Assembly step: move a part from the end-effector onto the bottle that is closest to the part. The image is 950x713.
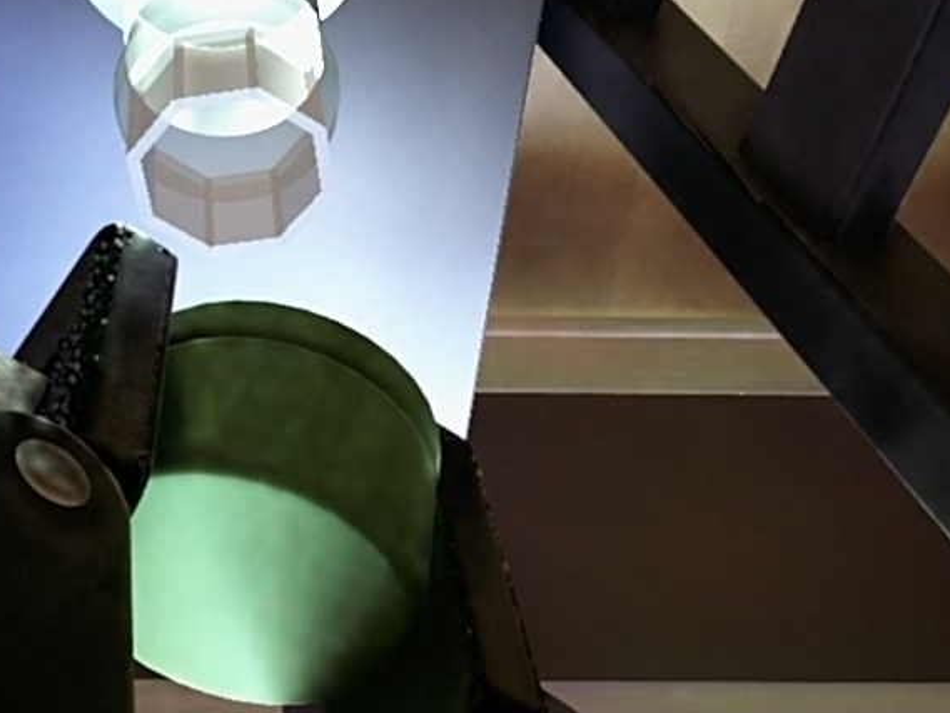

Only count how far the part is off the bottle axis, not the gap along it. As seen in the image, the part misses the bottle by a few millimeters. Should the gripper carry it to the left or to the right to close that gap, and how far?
To the left, 2.1 mm

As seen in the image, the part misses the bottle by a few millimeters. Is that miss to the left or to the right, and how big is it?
To the right, 2.1 mm

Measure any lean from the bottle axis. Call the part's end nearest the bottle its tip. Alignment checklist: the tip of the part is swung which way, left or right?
right

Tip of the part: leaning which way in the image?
Right

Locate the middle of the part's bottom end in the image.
[271, 425]

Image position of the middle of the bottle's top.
[231, 176]

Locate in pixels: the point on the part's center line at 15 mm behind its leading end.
[235, 582]

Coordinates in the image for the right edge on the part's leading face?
[441, 446]

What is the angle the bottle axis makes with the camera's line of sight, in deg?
37°

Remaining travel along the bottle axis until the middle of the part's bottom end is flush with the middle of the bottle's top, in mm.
33.4 mm

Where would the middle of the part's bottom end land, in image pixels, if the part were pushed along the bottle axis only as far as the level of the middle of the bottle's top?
[252, 179]

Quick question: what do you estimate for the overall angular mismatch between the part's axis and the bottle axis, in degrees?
13°

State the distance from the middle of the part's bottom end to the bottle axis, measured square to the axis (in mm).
2.2 mm
